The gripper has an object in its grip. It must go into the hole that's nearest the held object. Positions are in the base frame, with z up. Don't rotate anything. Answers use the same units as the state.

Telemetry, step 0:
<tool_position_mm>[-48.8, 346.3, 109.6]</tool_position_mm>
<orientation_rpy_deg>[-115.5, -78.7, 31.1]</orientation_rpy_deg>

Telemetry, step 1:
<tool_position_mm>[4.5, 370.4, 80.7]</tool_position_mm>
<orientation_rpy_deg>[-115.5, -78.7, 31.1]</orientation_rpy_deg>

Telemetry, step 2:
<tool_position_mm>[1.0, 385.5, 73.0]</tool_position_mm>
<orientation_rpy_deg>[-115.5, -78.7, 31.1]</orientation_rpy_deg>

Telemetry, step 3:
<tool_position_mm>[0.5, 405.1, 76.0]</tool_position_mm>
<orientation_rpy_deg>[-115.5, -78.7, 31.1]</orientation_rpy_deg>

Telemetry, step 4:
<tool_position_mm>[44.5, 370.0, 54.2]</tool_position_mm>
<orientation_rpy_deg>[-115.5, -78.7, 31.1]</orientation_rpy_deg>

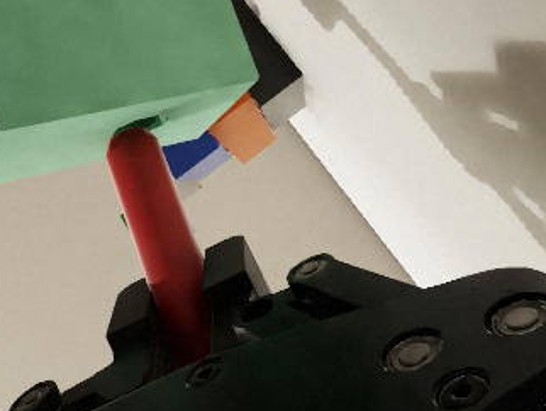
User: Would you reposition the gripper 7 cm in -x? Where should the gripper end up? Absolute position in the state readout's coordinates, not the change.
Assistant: [-25.5, 370.0, 54.2]
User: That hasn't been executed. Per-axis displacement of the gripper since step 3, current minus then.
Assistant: [44.0, -35.1, -21.8]
